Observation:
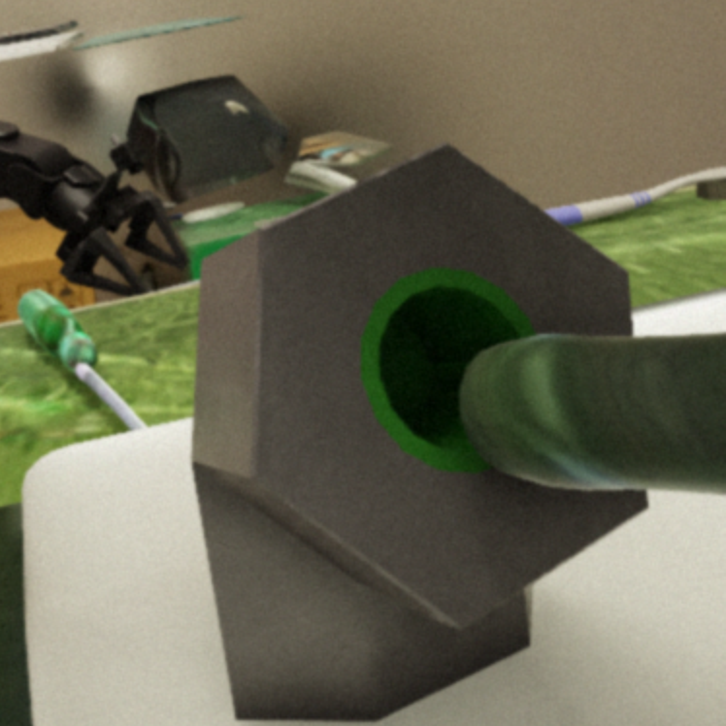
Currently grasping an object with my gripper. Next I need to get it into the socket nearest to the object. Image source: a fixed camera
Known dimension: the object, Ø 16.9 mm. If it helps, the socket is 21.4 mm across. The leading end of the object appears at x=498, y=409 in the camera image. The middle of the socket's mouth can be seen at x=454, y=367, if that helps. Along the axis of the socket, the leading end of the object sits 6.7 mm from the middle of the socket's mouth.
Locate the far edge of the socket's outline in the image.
x=529, y=366
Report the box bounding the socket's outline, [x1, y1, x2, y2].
[379, 286, 529, 451]
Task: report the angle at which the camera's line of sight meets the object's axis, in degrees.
42
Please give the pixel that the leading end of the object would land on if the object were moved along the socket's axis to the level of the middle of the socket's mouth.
x=468, y=408
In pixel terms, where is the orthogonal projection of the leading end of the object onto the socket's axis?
x=484, y=365
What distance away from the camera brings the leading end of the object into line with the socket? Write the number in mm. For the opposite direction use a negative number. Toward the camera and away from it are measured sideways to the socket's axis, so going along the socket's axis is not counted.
-1.3
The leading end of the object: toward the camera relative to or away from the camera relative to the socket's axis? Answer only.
away
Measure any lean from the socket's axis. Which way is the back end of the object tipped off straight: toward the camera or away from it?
The back end is tipped away from the camera.
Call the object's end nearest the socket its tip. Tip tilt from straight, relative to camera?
9° toward the camera.
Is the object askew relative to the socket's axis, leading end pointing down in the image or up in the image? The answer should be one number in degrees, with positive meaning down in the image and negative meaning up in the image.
0
